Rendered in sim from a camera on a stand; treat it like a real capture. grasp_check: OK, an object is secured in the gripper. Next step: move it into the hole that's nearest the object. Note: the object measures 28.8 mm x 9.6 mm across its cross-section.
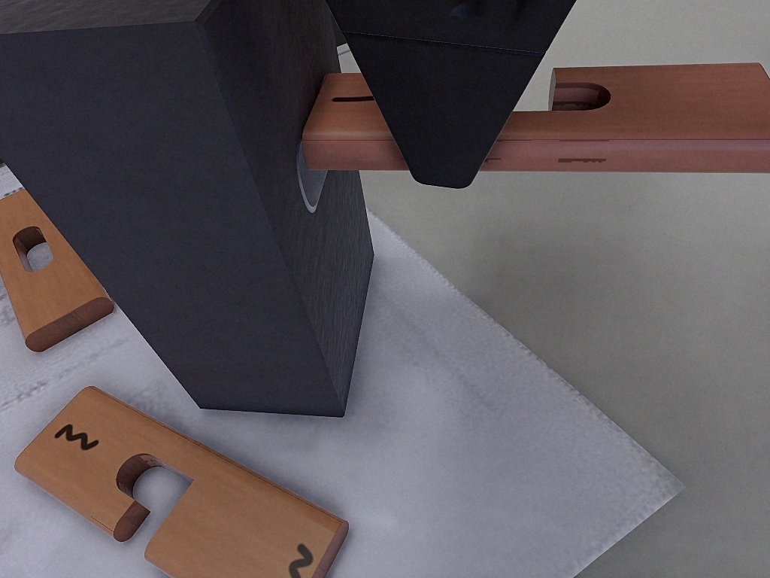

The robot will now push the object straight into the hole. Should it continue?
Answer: Not yet. Shift the object 5 mm down in the image and 2 mm away from the camera. Then guide it straight in.
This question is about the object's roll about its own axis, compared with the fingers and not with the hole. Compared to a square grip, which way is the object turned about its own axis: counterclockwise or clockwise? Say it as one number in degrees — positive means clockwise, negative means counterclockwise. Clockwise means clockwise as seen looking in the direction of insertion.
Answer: -0.2
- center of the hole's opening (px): (320, 140)
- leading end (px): (320, 119)
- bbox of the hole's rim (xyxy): [298, 79, 337, 206]
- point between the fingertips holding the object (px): (444, 129)
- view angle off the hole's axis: 73.9°
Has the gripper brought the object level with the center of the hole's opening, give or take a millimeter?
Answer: yes
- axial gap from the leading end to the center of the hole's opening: 1 mm
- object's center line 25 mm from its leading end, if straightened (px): (433, 116)
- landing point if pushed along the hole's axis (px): (316, 120)
